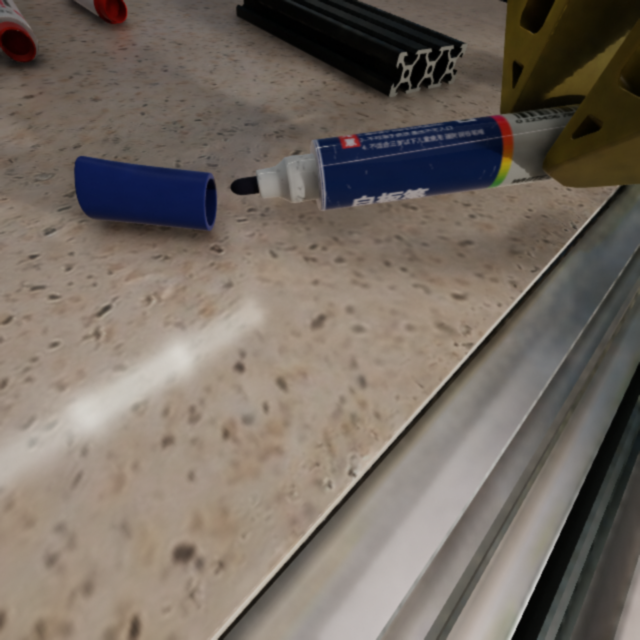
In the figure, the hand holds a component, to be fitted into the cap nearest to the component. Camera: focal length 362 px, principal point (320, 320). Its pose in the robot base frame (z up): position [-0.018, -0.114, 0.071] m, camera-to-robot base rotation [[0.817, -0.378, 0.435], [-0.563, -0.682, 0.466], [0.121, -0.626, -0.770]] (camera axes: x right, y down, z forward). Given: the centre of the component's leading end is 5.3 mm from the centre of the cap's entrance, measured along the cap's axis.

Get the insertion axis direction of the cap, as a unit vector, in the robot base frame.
[-0.82, 0.58, -0.01]
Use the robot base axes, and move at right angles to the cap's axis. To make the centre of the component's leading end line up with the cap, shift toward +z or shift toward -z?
-z
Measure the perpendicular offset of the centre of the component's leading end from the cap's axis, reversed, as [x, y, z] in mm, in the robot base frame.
[-1.0, -1.4, -4.0]
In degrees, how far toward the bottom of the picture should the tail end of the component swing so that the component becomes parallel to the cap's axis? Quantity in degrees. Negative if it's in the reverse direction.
+13
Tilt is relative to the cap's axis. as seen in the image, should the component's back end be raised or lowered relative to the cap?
it should be lowered.
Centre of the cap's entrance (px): (211, 202)
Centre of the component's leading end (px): (230, 188)
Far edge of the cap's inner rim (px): (216, 202)
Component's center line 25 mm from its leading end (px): (320, 176)
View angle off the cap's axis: 77°
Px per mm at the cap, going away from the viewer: 0.8
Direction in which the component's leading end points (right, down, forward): [-0.99, 0.16, -0.07]
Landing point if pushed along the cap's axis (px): (210, 186)
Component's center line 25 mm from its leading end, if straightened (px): (320, 198)
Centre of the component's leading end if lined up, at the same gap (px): (230, 204)
